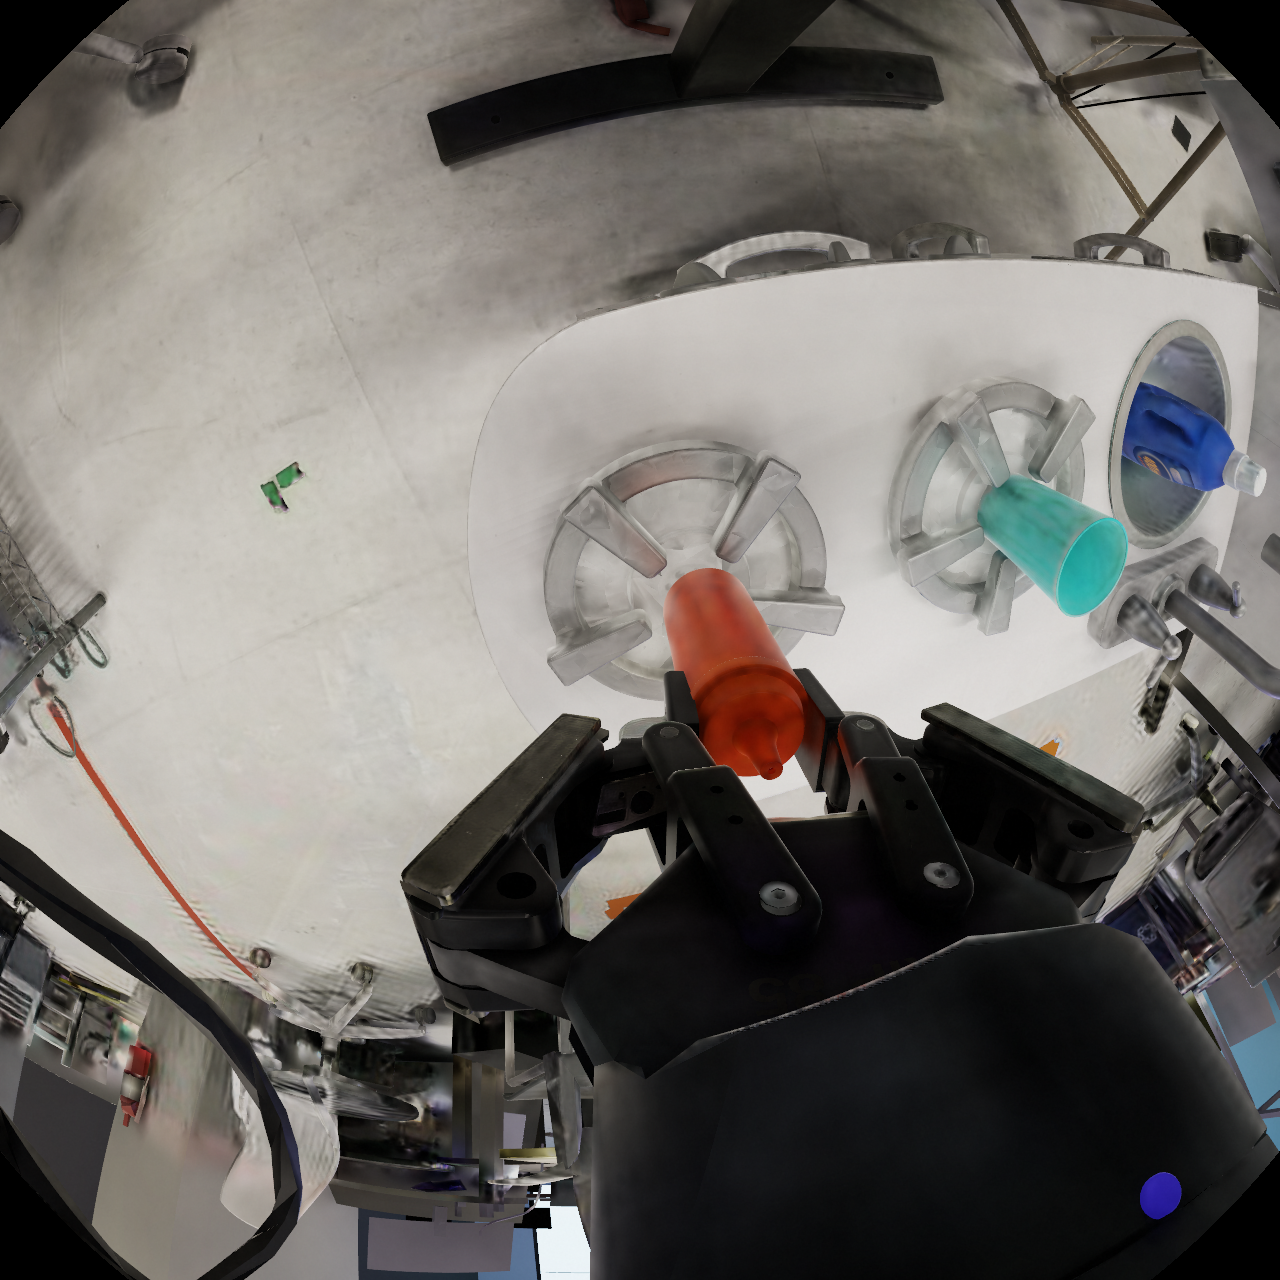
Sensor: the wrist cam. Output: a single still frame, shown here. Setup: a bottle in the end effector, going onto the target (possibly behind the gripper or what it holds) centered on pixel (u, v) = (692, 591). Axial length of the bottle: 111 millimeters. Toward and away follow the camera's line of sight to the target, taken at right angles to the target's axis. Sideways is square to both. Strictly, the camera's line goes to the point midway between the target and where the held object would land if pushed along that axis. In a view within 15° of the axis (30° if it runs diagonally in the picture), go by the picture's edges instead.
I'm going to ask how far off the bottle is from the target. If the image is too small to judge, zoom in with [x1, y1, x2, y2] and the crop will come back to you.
[530, 420, 980, 870]
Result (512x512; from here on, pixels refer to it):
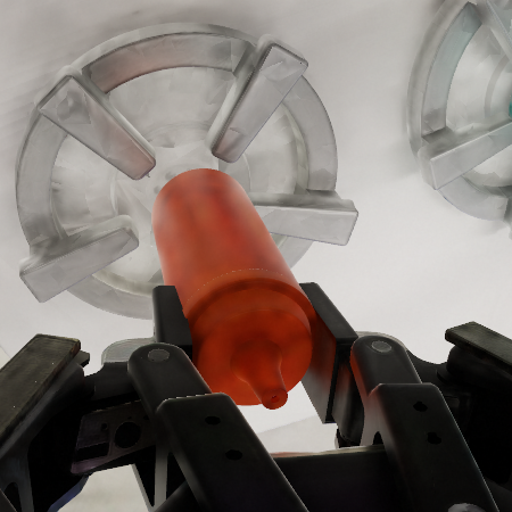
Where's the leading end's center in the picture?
[201, 215]
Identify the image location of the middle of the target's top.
[184, 194]
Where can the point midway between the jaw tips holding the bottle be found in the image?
[233, 316]
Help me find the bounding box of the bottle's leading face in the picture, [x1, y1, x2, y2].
[151, 167, 249, 260]
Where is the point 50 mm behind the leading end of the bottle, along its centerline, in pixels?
[224, 272]
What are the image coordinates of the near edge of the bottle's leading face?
[183, 170]
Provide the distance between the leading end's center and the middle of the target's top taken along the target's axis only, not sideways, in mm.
23.7 mm
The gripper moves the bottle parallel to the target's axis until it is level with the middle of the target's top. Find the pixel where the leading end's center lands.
[187, 184]
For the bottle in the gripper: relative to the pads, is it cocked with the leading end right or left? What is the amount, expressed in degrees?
Left, 1°
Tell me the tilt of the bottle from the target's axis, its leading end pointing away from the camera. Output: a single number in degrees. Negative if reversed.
13
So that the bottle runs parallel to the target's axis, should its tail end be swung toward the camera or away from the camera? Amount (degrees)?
Away, 13°
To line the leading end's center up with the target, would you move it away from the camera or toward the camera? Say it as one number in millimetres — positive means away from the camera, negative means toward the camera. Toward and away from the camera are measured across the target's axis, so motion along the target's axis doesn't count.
3.9
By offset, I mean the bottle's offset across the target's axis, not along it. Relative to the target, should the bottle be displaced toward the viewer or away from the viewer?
Away from the viewer
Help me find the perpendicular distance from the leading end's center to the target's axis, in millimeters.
4.9 mm
